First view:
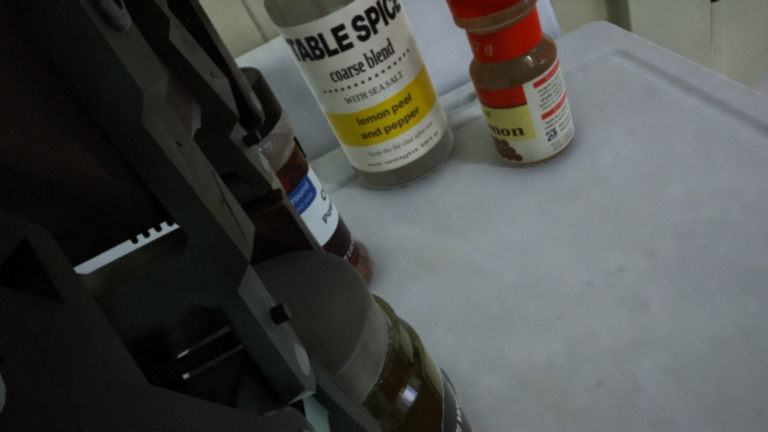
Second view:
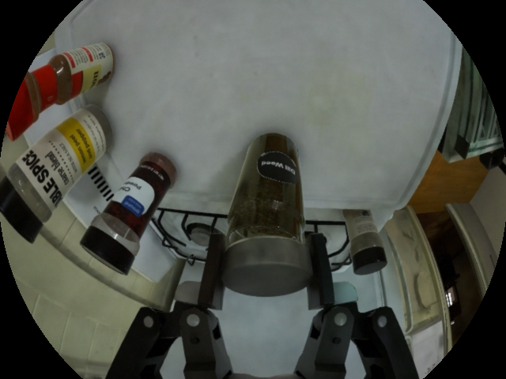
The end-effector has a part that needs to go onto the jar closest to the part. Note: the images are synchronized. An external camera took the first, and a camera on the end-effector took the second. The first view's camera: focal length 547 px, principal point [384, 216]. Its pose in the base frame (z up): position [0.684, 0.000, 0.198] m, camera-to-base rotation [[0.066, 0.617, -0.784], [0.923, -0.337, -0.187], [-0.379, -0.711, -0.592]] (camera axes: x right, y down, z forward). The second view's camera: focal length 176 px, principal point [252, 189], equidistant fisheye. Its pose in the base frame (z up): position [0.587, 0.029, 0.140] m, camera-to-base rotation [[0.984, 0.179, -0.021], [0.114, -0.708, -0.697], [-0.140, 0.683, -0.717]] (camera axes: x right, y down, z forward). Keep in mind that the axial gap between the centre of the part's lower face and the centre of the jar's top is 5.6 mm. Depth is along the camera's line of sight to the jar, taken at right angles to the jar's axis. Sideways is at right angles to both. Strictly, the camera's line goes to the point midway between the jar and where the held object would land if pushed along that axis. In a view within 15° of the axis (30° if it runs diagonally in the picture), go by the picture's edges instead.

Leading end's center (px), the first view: [298, 354]
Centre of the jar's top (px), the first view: [327, 350]
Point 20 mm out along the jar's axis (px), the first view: [289, 301]
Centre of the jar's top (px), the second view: [263, 246]
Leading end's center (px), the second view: [266, 260]
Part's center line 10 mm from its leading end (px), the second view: [266, 277]
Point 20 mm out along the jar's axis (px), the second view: [258, 283]
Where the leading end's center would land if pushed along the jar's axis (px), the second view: [267, 251]
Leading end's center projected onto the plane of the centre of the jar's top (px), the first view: [309, 366]
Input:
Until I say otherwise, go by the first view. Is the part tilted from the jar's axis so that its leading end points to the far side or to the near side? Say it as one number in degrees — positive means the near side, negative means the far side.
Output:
-7
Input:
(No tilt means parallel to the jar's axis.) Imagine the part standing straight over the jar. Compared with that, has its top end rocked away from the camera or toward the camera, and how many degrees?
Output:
Toward the camera, 7 degrees.
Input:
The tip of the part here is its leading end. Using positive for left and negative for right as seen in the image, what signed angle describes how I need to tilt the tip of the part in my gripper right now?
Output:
-3°
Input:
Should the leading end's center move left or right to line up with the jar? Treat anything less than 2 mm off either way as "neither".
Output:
Right
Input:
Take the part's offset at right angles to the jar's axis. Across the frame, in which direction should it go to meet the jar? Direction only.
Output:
right
